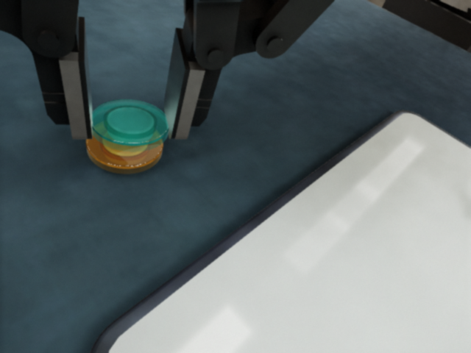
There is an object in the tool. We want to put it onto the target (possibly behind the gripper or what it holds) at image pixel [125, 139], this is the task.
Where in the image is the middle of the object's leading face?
(130, 130)
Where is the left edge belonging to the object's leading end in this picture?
(90, 128)
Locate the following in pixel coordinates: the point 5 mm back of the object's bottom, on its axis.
(131, 120)
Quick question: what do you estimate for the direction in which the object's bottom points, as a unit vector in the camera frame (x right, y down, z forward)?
[-0.23, 0.71, 0.66]
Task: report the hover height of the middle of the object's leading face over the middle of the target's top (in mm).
2.8 mm
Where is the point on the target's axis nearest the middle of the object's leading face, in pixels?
(126, 133)
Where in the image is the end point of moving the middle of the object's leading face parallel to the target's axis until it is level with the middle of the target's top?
(130, 135)
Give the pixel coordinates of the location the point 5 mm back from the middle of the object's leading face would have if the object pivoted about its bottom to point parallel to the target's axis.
(130, 121)
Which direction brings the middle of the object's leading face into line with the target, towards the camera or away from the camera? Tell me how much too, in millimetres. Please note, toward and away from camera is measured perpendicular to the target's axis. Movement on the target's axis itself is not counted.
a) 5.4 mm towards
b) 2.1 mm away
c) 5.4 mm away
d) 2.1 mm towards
d
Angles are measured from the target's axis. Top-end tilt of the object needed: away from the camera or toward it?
The top end needs tilting 3.4° toward the camera.
